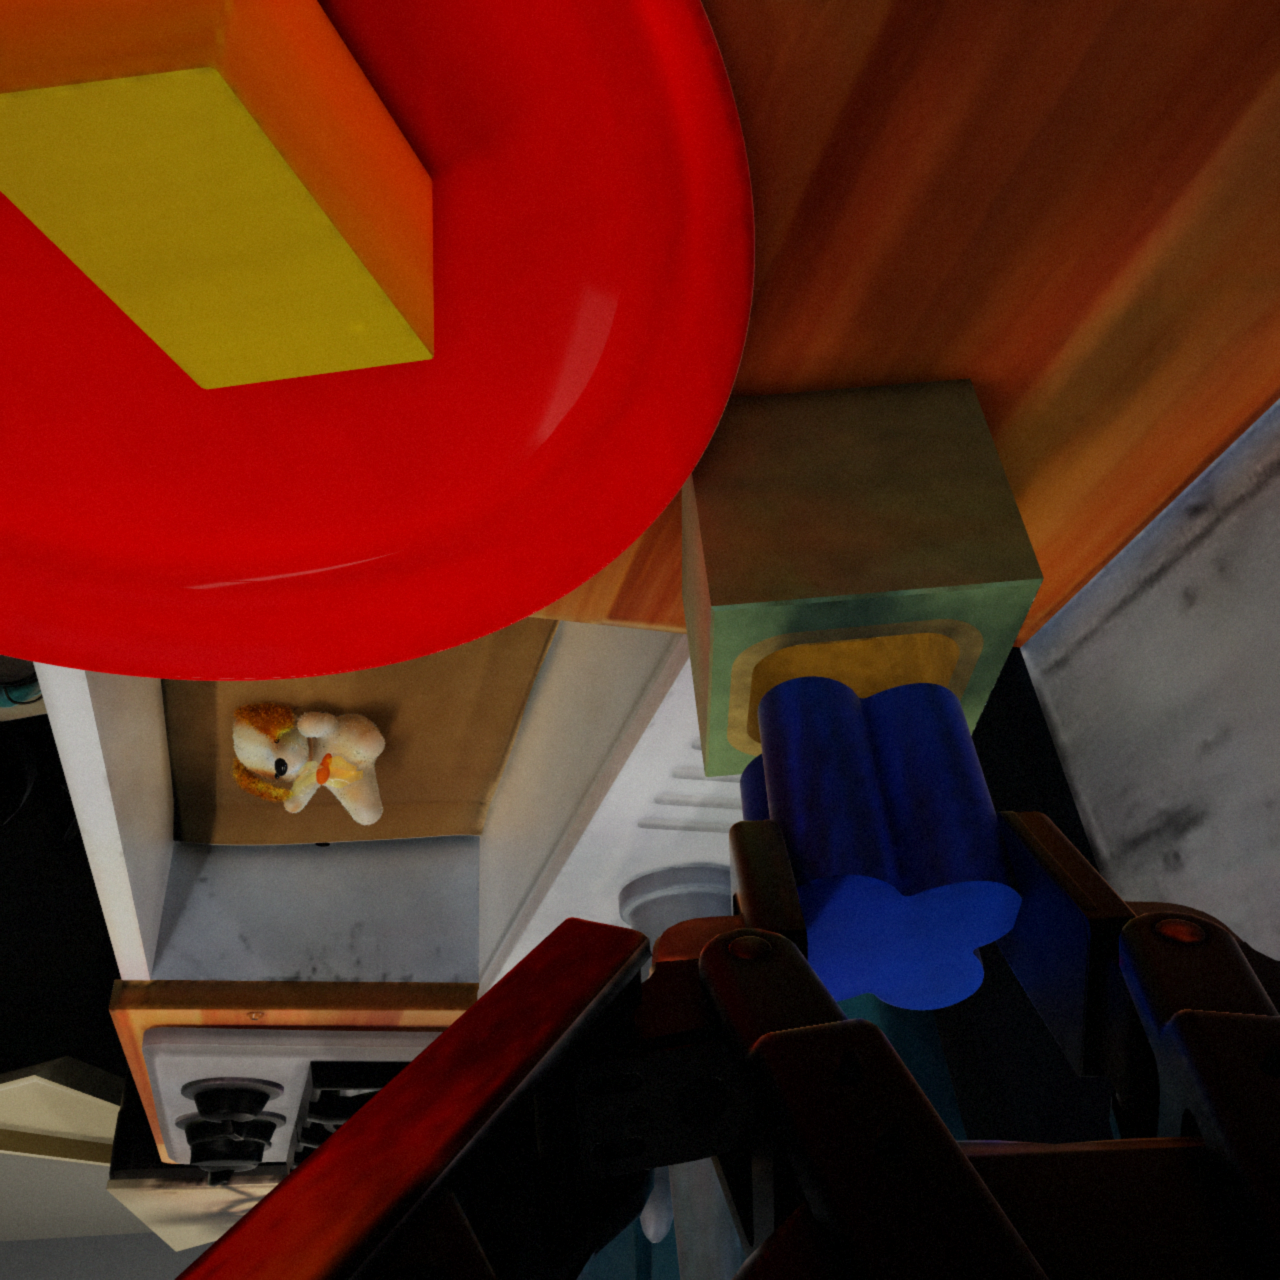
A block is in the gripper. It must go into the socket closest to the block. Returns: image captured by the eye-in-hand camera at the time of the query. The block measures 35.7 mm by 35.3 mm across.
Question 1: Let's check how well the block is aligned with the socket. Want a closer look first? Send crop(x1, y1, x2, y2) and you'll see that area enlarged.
crop(590, 470, 1160, 1040)
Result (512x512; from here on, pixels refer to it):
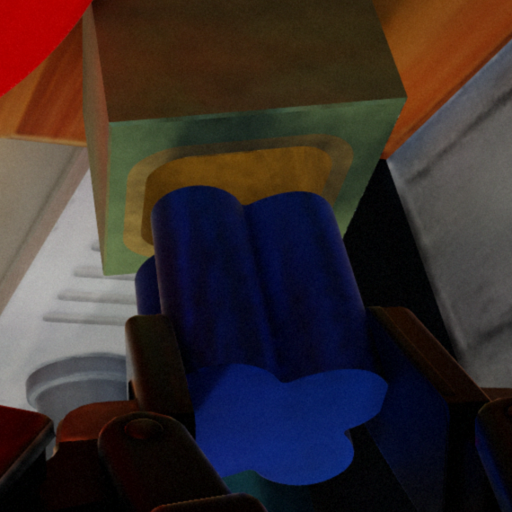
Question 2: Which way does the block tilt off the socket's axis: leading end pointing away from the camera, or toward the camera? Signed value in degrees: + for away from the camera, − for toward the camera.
14
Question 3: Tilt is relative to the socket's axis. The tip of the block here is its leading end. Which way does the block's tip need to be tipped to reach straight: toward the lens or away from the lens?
Toward the lens, by 14°.
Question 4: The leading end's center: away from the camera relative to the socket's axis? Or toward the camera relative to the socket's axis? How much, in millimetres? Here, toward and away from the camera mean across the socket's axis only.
Toward, 2 mm
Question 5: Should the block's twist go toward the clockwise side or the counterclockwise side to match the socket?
counterclockwise
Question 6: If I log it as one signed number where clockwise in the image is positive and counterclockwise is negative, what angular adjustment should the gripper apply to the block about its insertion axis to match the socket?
-8°
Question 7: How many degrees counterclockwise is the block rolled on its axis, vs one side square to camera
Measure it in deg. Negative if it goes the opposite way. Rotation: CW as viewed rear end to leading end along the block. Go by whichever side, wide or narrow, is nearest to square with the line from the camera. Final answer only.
-20
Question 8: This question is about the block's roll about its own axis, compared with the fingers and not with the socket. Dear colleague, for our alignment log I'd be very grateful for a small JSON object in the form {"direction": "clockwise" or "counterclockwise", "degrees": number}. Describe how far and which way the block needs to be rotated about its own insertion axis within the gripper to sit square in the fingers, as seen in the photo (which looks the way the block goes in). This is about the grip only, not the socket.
{"direction": "counterclockwise", "degrees": 9}
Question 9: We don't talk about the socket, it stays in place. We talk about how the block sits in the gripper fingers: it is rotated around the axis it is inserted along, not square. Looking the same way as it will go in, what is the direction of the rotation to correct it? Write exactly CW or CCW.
CCW
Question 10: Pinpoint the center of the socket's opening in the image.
(232, 201)
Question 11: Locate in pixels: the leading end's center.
(231, 251)
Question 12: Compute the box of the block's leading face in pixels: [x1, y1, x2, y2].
[128, 180, 345, 313]
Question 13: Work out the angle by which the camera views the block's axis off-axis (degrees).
49°
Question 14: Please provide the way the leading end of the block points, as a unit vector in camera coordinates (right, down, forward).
[0.00, -0.67, 0.74]
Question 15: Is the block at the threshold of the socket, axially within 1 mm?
No
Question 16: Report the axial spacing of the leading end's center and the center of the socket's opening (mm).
12 mm
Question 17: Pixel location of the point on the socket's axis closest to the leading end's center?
(244, 255)
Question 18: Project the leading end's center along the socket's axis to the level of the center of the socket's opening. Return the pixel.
(219, 198)
